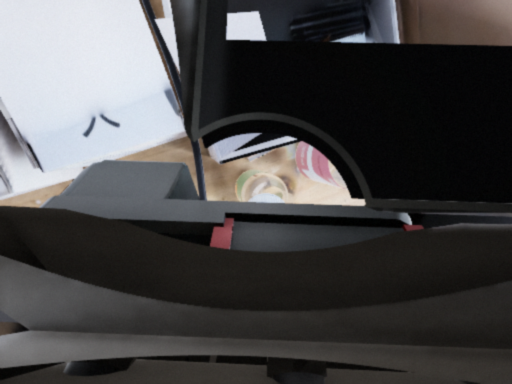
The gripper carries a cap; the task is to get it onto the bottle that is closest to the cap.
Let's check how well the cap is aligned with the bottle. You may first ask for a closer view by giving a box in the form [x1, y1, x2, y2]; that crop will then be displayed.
[190, 140, 330, 280]
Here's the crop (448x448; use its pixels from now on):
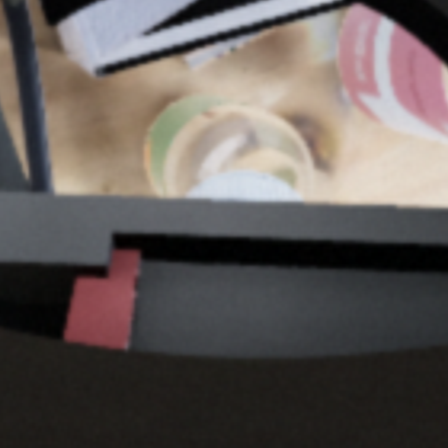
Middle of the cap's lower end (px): x=242, y=243
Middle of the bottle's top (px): x=289, y=210
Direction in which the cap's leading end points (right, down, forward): [0.02, -0.21, 0.98]
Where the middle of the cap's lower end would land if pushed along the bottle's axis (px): x=207, y=210

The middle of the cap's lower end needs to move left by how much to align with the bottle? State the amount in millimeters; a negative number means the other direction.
-21.9

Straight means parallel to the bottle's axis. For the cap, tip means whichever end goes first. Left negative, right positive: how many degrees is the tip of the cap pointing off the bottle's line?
16°

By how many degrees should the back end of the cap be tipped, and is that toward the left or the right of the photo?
16°, toward the right.
